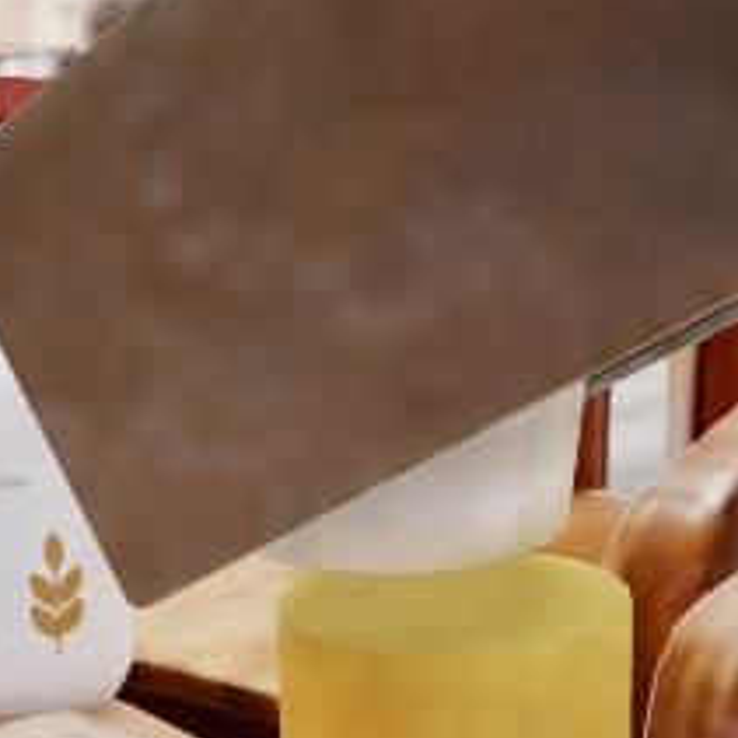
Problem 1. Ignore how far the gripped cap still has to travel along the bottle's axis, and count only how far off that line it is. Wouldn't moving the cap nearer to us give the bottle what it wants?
Yes

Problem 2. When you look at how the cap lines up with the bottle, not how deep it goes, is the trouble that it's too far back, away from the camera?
Yes

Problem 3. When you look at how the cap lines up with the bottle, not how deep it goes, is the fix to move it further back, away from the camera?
No

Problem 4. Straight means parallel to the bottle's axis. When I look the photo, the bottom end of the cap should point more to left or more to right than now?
right

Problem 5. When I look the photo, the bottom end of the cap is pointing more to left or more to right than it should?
left

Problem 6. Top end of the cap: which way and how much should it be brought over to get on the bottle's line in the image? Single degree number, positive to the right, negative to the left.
-6°

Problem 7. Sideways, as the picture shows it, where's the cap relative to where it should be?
Too far left

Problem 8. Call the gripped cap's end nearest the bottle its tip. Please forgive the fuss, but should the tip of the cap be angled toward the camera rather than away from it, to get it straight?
Yes

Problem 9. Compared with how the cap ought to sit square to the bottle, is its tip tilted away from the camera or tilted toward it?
Away from the camera
